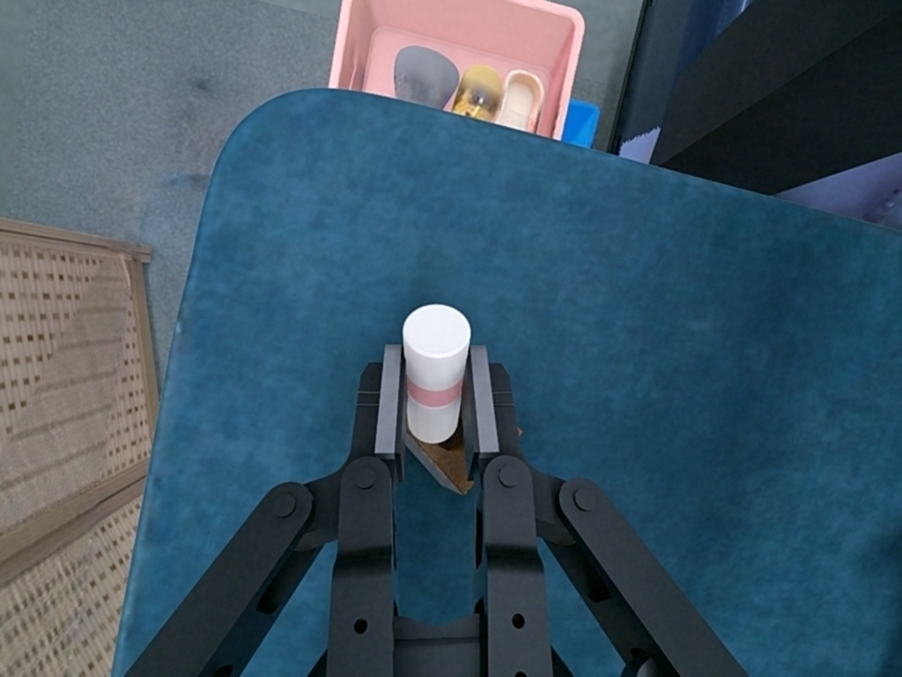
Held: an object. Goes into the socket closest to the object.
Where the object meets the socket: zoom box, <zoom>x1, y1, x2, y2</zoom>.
<zoom>240, 290, 490, 540</zoom>
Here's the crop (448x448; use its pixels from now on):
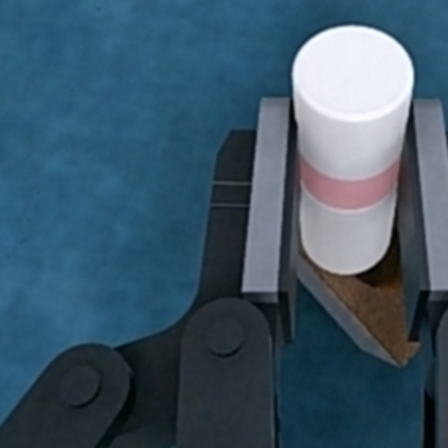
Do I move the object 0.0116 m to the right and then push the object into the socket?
No. Tilt the object's tail end 7° to the right and 22° toward the bottom of the picture, pivoting on its leading end. Then make that move, and slide it straight in.
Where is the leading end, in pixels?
(345, 233)
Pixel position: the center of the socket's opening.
(387, 239)
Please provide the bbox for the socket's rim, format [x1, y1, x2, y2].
[339, 190, 434, 289]
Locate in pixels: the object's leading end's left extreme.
(301, 235)
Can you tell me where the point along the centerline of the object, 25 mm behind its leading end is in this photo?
(348, 178)
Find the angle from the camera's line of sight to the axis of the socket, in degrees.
12
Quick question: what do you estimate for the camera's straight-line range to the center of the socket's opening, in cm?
18.3 cm
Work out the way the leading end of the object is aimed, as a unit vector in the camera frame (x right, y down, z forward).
[-0.06, 0.60, 0.80]
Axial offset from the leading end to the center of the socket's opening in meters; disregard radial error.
Can't tell exactly from nearly end-on: roughly 0.0000 to 0.0140 m. A side view would settle it.
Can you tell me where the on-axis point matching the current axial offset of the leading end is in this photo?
(396, 236)
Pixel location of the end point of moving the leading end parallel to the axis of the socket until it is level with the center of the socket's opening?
(339, 236)
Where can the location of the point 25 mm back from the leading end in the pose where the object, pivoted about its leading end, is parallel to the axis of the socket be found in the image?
(365, 225)
